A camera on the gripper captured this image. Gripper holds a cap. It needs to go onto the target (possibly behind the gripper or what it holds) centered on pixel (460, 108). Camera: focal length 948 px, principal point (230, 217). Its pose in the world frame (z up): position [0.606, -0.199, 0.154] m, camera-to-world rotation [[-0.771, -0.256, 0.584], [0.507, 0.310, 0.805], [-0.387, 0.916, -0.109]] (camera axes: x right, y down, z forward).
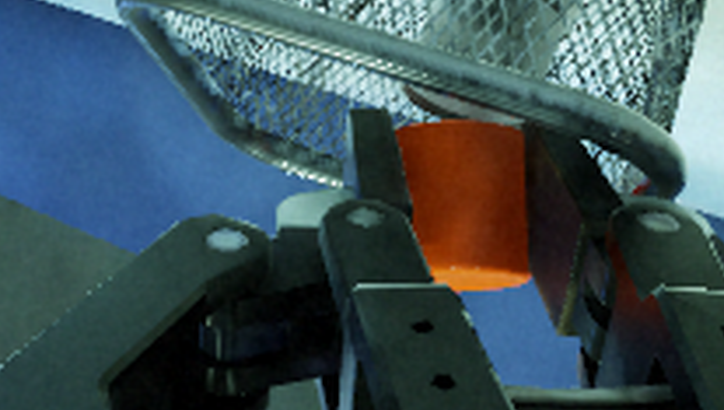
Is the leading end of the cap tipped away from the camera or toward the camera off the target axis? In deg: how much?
Away, 2 deg
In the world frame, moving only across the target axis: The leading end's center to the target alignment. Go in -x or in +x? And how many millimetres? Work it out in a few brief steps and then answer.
Move right ≈ -0.2 mm, along [-0.90, 0.43, 0.00]
Move away from the camera ≈ -2.1 mm, along [0.43, 0.90, 0.00]
x: -0.2 × -0.9 + -2.1 × 0.43 = -0.7 mm
Answer: -x, 0.7 mm
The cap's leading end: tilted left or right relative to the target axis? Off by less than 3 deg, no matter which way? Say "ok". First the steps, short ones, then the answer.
Leading end at (447, 142)
20 mm back along its center line: (450, 252)
If it were straight, that would be at (407, 245)
The difference has a component of 43.4 px right
At about 5.79 px/mm, that's 43.4 / 5.79 = 7.5 mm
Its tail end leans asin(7.5 / 20) = 22° that way, so its leading end points left
Answer: Left
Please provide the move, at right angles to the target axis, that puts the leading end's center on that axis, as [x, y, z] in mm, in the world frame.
[-0.7, -1.9, 0.0]
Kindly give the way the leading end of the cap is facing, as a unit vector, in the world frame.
[0.36, -0.13, -0.93]
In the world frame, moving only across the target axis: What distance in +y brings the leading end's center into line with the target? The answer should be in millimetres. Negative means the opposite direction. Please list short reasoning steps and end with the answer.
Move right ≈ -0.2 mm, along [-0.90, 0.43, 0.00]
Move away from the camera ≈ -2.1 mm, along [0.43, 0.90, 0.00]
y: -0.2 × 0.43 + -2.1 × 0.9 = -2.0 mm
Answer: -2.0
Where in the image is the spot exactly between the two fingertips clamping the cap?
(448, 164)
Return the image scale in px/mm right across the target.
5.7
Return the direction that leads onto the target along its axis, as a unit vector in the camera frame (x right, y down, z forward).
[0.39, -0.92, 0.11]
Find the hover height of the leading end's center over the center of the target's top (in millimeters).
6.2 mm
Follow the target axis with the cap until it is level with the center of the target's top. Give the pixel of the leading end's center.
(460, 111)
